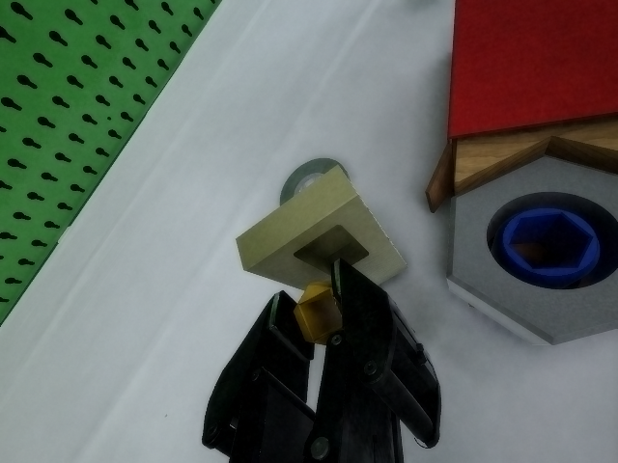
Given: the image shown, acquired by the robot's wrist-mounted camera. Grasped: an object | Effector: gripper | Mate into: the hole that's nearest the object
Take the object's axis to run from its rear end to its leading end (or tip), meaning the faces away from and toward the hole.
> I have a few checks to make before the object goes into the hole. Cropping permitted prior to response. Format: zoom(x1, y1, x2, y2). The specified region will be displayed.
zoom(200, 130, 420, 350)
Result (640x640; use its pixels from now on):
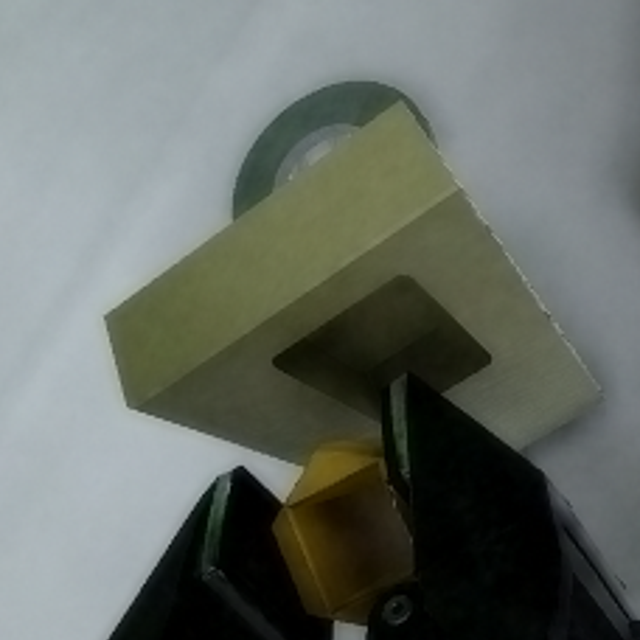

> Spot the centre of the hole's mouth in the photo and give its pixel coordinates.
(394, 361)

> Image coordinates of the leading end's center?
(366, 438)

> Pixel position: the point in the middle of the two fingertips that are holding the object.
(357, 482)

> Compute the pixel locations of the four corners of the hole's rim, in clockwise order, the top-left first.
(265, 362), (405, 270), (496, 360), (387, 426)

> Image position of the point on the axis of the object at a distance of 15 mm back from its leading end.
(403, 516)

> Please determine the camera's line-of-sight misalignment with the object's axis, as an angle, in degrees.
83°

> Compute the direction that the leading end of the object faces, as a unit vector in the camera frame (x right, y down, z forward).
[-0.41, -0.86, 0.31]

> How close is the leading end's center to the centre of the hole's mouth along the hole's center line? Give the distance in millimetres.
10.0 mm

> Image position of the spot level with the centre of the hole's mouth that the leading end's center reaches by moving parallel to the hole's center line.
(346, 392)

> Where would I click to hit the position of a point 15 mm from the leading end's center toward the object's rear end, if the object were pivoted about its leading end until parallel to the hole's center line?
(400, 514)

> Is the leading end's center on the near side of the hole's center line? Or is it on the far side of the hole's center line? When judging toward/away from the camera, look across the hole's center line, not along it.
far side

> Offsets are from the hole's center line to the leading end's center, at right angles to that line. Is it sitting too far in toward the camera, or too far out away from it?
Too far out away from it

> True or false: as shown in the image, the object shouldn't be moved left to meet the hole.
True

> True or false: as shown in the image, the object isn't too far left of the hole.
False

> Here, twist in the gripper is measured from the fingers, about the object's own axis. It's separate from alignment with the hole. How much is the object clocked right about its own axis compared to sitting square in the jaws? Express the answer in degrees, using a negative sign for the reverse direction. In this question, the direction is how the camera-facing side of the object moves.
0

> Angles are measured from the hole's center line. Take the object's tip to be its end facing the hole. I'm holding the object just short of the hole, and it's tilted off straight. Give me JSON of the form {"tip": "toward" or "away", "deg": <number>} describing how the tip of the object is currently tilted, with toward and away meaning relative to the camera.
{"tip": "toward", "deg": 15}

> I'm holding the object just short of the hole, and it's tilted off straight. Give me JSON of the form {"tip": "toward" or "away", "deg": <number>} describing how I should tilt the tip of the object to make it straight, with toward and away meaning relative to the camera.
{"tip": "away", "deg": 15}

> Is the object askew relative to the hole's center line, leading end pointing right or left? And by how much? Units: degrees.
0°
